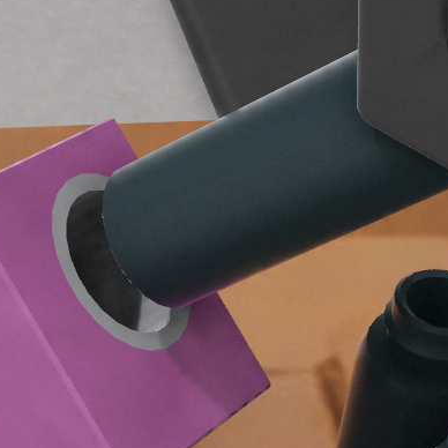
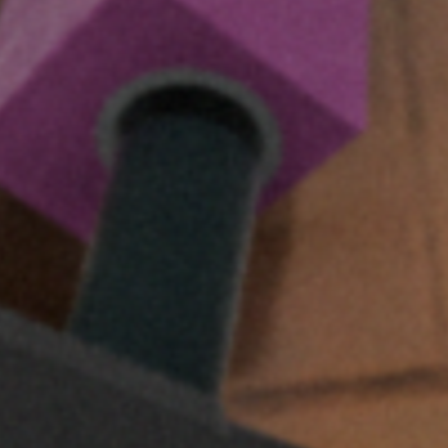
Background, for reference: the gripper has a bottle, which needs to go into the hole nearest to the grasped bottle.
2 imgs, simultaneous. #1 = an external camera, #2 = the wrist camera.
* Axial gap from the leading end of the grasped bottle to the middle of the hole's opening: 5 mm
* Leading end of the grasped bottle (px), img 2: [187, 166]
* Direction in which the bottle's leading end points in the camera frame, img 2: [0.23, -0.72, 0.66]
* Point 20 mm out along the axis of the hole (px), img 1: [240, 191]
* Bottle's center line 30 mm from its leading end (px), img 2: [146, 346]
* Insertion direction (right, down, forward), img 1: [-0.72, 0.42, 0.55]
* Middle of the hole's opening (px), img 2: [187, 144]
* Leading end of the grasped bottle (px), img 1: [149, 238]
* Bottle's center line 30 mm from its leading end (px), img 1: [342, 147]
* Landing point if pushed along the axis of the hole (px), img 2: [191, 140]
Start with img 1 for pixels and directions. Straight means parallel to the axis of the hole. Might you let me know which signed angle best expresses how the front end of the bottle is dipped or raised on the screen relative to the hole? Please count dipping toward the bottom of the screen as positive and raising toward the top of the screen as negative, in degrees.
-5°
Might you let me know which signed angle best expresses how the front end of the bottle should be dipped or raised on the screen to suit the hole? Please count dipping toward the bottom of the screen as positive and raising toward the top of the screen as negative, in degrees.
+5°
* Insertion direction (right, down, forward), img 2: [0.19, -0.68, 0.71]
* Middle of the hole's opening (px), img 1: [122, 260]
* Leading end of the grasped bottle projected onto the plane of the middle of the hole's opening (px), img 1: [120, 255]
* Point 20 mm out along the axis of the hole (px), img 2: [170, 249]
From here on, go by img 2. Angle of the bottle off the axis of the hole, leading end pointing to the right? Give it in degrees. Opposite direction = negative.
2
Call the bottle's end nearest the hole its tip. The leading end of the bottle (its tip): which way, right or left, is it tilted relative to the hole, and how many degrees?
Right, 2°
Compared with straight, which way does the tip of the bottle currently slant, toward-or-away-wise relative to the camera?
Toward the camera
